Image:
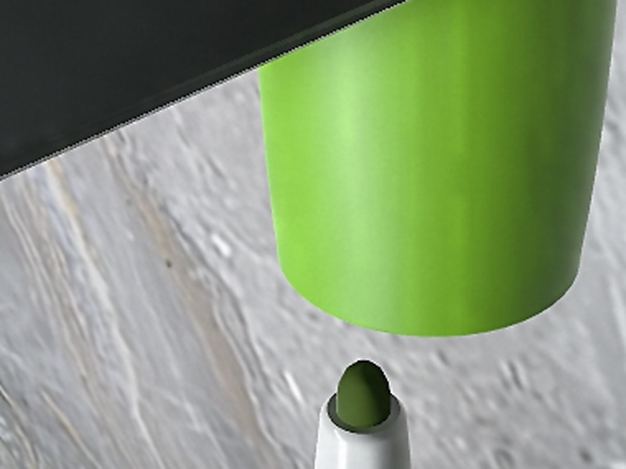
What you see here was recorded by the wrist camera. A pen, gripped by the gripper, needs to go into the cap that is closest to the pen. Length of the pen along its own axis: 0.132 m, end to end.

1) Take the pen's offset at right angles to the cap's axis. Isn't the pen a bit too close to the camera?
No
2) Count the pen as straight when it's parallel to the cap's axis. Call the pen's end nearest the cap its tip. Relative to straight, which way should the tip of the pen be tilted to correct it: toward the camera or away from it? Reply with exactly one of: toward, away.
away
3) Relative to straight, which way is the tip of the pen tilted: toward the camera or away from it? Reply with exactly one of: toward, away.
toward
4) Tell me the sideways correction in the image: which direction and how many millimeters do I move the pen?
Right, 3 mm
